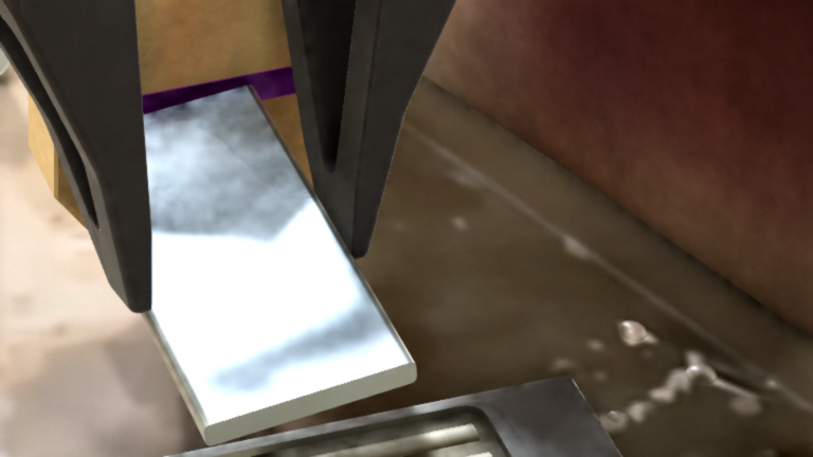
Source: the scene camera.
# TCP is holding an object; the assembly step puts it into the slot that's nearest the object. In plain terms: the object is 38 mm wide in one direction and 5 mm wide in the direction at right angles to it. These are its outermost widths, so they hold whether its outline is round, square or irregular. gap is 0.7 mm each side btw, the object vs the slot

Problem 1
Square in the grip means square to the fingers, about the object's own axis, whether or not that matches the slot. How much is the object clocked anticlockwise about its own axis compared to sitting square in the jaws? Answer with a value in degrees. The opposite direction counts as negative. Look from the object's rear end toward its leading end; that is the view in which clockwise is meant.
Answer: 5
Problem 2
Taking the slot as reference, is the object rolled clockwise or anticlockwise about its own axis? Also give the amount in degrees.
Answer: 6° anticlockwise
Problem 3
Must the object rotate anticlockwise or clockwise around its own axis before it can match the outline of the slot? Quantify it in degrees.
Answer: 6° clockwise
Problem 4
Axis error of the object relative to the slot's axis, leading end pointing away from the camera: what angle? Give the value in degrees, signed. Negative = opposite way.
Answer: 1
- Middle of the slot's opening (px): (211, 95)
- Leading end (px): (158, 121)
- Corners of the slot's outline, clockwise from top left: (110, 102), (311, 63), (309, 89), (109, 129)
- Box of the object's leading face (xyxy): [59, 85, 255, 157]
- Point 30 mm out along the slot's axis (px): (267, 196)
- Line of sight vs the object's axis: 42°
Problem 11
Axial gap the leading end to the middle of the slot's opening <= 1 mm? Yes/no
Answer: Yes
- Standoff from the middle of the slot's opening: 0.3 mm
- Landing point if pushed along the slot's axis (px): (157, 119)
